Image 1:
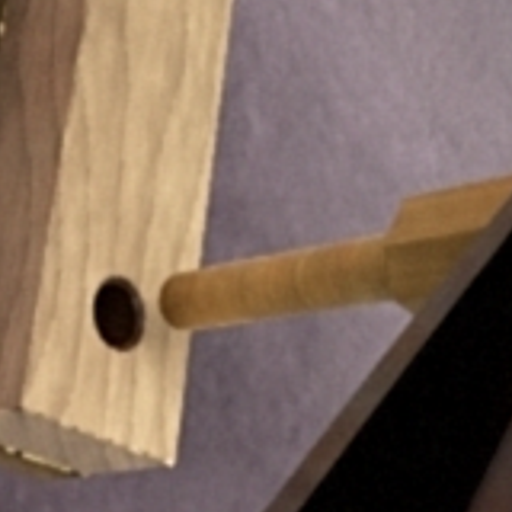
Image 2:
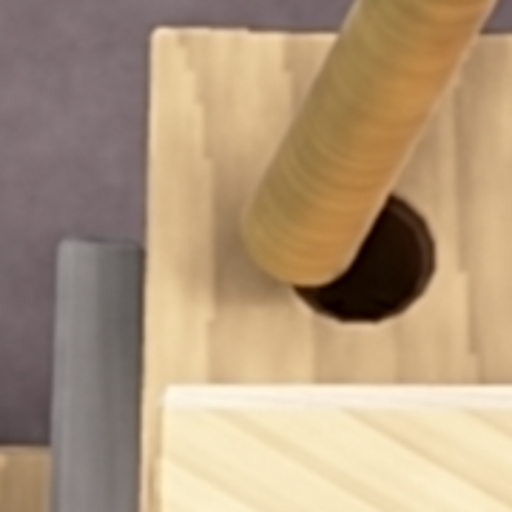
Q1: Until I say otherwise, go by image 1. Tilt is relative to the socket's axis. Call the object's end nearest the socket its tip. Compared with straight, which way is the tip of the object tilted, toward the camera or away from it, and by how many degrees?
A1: Away from the camera, 19°

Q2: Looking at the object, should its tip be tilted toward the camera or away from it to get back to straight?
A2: toward

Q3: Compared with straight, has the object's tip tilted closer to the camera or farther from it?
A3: Farther from the camera.

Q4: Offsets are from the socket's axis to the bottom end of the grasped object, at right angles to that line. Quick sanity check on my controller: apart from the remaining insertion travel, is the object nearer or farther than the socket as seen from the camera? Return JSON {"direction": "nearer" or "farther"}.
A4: {"direction": "farther"}

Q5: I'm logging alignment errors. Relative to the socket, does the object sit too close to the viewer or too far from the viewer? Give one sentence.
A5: It sits too far from the viewer.

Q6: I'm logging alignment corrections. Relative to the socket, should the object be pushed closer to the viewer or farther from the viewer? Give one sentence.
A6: It should be pushed closer to the viewer.
